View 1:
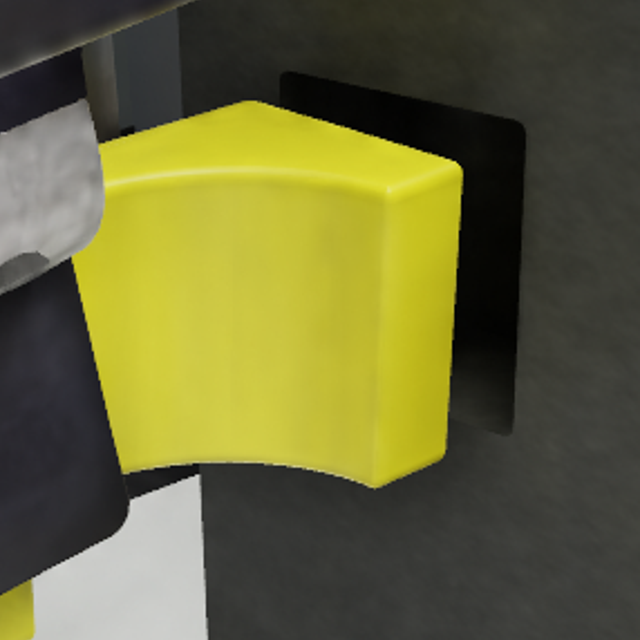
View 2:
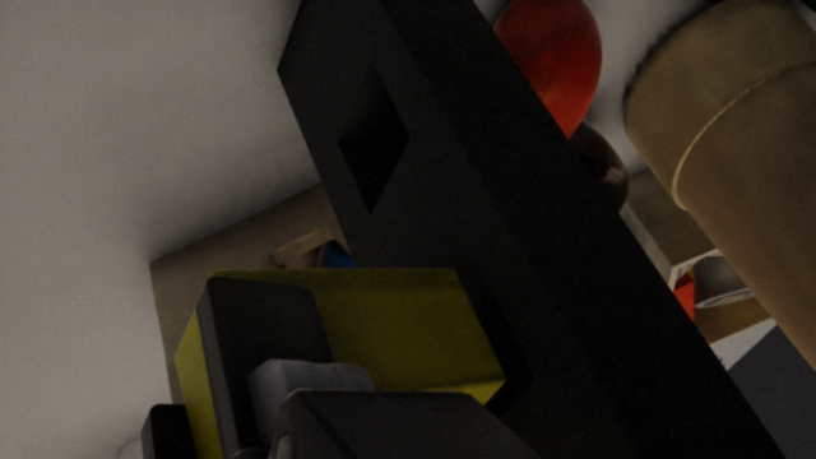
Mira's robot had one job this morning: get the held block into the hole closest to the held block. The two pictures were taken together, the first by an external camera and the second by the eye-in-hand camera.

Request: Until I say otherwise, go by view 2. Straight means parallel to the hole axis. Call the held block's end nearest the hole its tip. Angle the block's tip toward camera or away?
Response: toward
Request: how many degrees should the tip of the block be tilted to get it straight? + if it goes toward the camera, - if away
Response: +3°
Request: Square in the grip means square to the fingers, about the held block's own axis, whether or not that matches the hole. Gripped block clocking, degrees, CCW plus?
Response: -8°
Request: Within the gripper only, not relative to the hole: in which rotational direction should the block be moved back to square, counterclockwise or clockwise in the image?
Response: Counterclockwise
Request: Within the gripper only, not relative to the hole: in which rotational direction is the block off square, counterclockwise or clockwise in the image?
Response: Clockwise
